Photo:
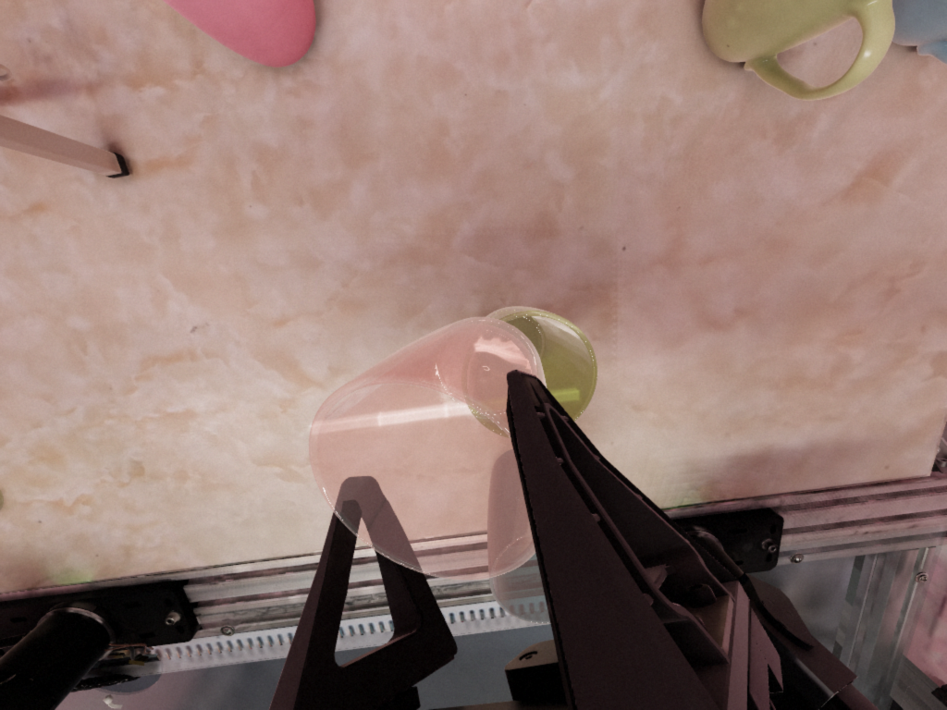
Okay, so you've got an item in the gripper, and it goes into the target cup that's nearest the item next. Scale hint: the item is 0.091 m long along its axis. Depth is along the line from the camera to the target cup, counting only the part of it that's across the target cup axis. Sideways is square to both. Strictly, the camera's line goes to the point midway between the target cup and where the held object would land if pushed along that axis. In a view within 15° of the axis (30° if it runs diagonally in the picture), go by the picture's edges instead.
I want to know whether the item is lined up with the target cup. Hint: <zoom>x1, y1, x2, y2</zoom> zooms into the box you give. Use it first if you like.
<zoom>290, 180, 710, 600</zoom>
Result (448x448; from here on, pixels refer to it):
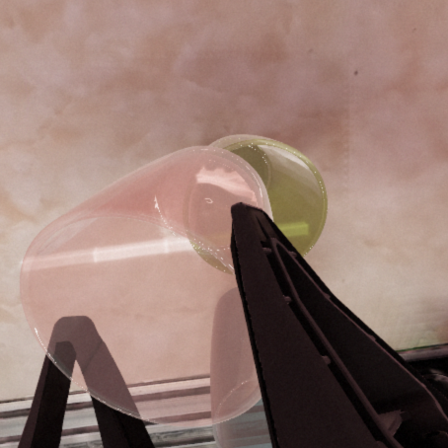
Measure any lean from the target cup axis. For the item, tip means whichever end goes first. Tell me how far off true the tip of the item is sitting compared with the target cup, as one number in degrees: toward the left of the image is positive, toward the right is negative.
-20°
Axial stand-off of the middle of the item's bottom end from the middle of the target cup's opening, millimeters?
16.2 mm
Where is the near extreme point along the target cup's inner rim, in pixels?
(230, 150)
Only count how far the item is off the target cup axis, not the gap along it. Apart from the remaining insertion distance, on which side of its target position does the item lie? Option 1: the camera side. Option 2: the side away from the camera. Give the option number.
1
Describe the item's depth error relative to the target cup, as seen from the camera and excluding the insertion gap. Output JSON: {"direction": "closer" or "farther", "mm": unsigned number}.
{"direction": "closer", "mm": 22.4}
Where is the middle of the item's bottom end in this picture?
(208, 201)
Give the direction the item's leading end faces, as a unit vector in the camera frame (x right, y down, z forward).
[0.27, -0.40, 0.88]
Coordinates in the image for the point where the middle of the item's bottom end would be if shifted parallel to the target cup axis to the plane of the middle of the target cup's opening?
(206, 192)
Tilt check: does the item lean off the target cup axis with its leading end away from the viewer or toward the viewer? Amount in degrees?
Toward, 1 degree
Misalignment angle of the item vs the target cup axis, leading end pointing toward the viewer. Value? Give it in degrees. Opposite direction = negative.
1
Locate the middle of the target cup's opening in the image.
(255, 212)
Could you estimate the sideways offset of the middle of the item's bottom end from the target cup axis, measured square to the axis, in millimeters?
30.7 mm
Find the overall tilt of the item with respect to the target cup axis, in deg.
20 degrees
